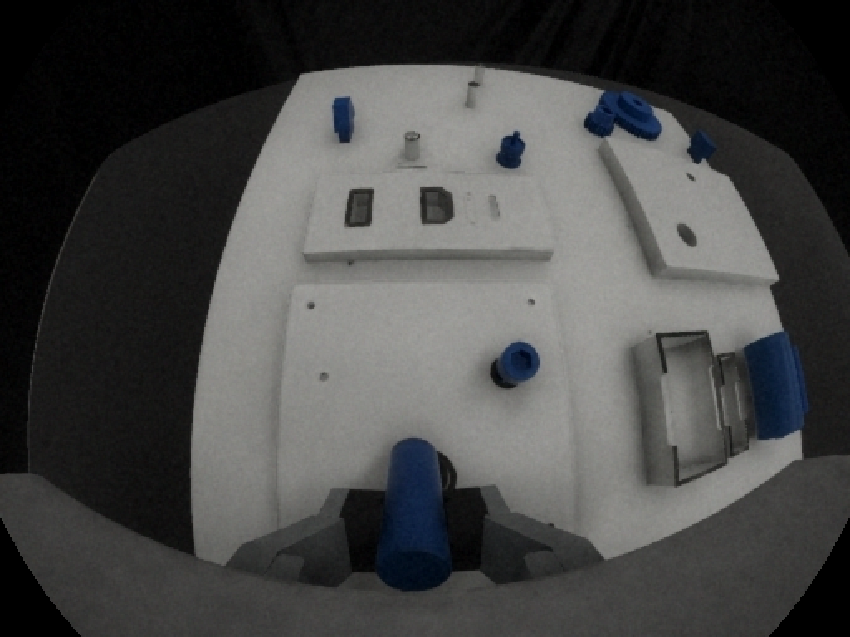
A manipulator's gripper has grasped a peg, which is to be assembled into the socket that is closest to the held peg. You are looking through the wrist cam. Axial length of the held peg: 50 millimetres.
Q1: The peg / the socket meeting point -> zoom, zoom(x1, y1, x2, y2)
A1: zoom(220, 270, 570, 620)
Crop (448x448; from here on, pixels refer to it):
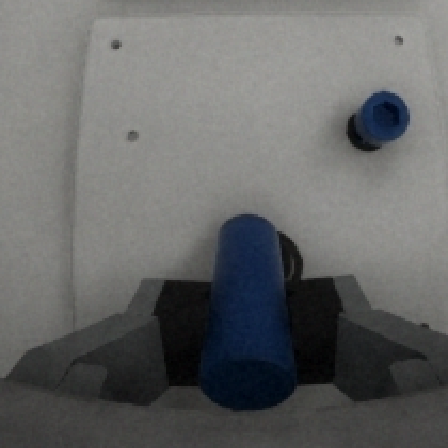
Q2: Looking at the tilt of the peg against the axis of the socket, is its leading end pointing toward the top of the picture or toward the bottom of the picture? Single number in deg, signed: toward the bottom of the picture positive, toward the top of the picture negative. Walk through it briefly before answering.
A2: Leading end at (247, 239)
30 mm back along its center line: (247, 313)
If it were straight, that would be at (246, 247)
The difference has a component of 68.8 px toward the bottom of the picture
At about 4.81 px/mm, that's 68.8 / 4.81 = 14.3 mm
Its tail end leans asin(14.3 / 30) = 28° that way, so its leading end points toward the top of the picture
So: -28
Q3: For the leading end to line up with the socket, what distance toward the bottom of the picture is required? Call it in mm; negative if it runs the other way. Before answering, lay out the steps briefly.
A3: Leading end at (247, 239), socket at (262, 267)
Gap along the axis ≈ 4.1 mm
Pushed straight in, it lands at (247, 238)
Its miss has a component of 28.8 px toward the top of the picture
Scale that way ≈ 3.53 px/mm
Offset = 28.8 / 3.53 = 8.2 mm
So: +8.2
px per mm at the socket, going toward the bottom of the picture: 3.5
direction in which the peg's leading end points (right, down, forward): [-0.03, -0.12, 0.99]
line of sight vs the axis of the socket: 7°
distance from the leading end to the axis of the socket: 9.1 mm
